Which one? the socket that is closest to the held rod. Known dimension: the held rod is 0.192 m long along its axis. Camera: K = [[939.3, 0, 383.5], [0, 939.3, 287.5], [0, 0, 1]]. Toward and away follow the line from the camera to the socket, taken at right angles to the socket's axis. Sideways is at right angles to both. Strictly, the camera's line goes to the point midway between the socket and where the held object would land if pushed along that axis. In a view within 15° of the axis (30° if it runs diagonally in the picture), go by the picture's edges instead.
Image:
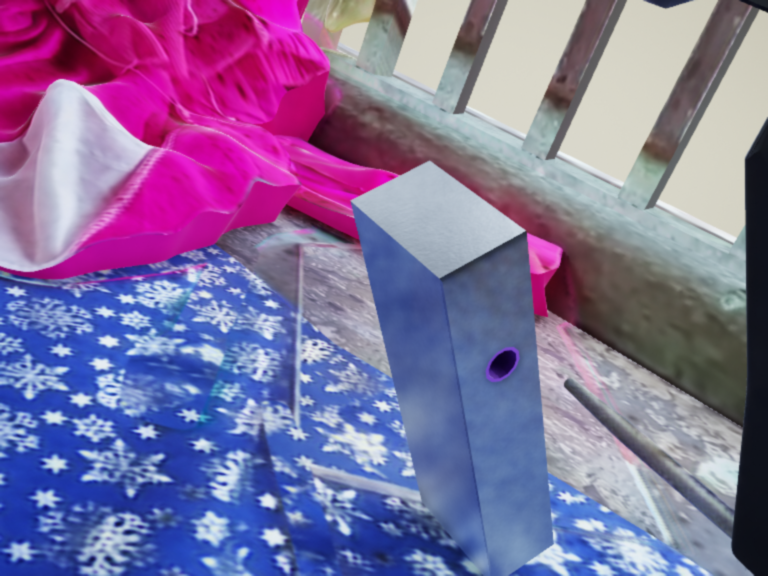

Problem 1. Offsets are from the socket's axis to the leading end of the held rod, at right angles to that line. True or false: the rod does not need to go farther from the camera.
True
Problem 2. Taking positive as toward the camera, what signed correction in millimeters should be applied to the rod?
+2.3 mm
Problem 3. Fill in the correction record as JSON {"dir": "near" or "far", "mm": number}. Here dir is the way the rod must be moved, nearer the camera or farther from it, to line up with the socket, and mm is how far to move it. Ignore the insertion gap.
{"dir": "near", "mm": 2.3}
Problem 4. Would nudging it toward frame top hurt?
Yes
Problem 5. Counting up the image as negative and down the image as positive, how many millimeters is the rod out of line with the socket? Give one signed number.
-6.9 mm
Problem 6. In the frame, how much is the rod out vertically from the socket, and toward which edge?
6.9 mm, toward the top edge
